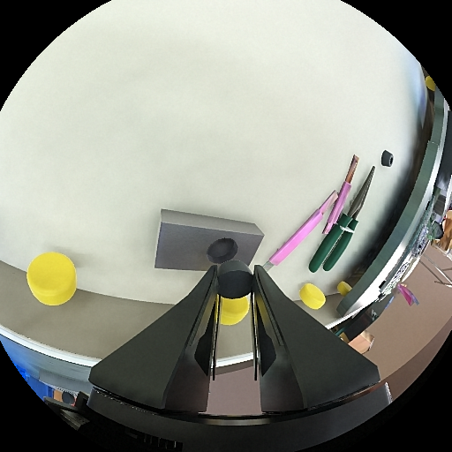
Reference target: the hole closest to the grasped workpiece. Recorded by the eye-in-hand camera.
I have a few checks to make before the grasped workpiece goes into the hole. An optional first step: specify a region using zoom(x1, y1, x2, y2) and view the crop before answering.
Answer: zoom(180, 220, 280, 320)
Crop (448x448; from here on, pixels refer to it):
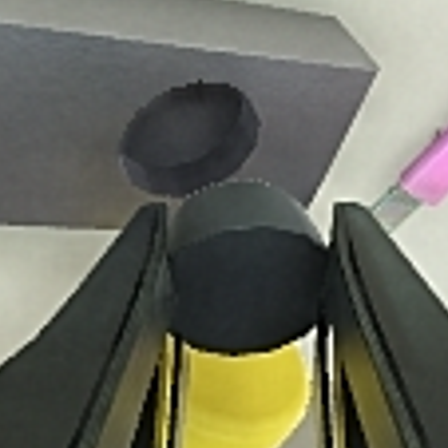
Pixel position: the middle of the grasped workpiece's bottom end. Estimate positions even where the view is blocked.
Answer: (236, 231)
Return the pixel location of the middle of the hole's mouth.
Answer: (191, 142)
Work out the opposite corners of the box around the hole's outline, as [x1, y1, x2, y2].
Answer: [119, 81, 259, 196]
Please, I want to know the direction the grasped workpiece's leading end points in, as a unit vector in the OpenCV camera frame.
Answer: [-0.08, -0.45, 0.89]
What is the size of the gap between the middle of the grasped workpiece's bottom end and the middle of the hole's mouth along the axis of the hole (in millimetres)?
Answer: 19 mm
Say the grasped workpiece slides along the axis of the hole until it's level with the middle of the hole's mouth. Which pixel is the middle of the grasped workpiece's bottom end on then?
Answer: (191, 140)
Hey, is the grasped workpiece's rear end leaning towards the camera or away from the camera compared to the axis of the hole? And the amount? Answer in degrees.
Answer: towards, 10°
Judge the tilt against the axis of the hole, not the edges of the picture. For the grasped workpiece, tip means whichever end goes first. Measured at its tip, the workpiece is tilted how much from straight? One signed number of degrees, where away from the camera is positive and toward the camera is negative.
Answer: +10°
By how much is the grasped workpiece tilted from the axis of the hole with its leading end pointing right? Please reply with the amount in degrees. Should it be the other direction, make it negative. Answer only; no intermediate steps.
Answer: 11
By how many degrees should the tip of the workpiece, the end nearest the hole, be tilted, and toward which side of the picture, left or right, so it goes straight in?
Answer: 11° to the left
